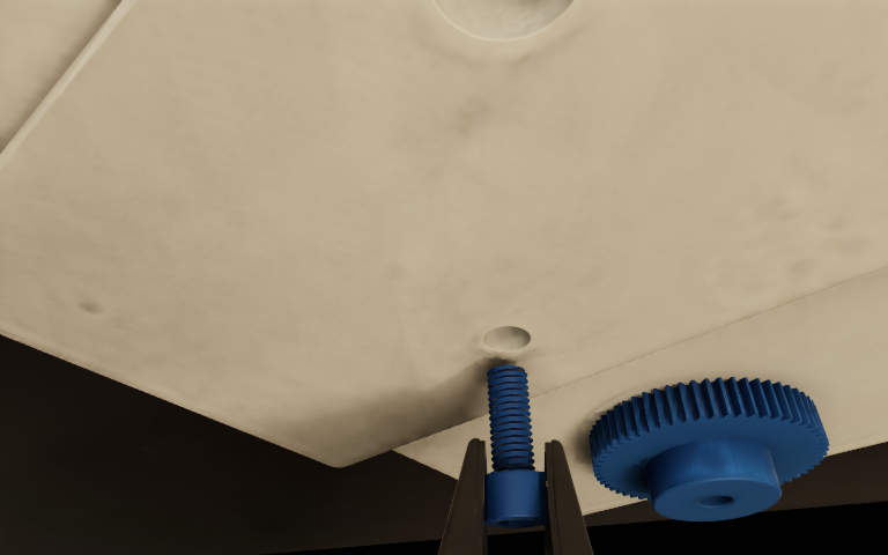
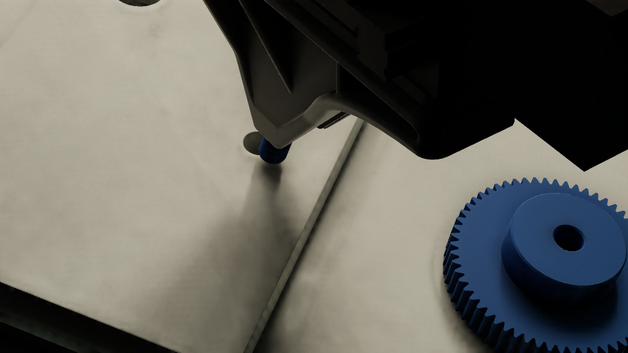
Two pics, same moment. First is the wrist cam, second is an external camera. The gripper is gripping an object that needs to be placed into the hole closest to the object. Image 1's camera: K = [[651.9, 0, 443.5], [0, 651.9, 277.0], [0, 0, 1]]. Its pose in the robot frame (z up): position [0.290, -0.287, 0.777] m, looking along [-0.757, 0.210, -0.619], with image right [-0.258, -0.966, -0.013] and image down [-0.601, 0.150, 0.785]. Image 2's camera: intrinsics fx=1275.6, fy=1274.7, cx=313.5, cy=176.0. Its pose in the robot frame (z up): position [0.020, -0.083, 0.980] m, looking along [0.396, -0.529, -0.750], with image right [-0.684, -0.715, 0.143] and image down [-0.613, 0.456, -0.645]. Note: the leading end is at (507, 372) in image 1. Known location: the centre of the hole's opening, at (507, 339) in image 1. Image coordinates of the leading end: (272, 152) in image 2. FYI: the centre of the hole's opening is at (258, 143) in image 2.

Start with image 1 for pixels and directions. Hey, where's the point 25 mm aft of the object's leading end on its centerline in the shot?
(515, 502)
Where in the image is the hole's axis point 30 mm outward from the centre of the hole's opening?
(515, 492)
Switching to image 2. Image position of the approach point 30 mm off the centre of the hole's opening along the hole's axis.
(271, 69)
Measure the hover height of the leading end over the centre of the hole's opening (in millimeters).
3.2 mm
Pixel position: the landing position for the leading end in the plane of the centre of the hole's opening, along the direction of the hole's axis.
(271, 160)
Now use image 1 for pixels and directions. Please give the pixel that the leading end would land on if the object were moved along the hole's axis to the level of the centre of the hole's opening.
(506, 358)
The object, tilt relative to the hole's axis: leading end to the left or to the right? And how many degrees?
Left, 1°
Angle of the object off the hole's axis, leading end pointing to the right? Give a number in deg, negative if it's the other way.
-1
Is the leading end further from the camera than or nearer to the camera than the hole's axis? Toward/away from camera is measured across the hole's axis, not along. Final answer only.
Further
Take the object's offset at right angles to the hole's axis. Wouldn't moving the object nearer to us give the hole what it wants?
Yes
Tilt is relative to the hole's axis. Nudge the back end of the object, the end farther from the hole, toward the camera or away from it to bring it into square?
Toward the camera
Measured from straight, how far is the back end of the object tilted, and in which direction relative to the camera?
9°, away from the camera
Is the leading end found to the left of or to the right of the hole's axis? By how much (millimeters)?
Left, 0.4 mm
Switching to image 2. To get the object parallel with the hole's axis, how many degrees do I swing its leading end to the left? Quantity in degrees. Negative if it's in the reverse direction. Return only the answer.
-7
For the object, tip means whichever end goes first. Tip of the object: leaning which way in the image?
Left
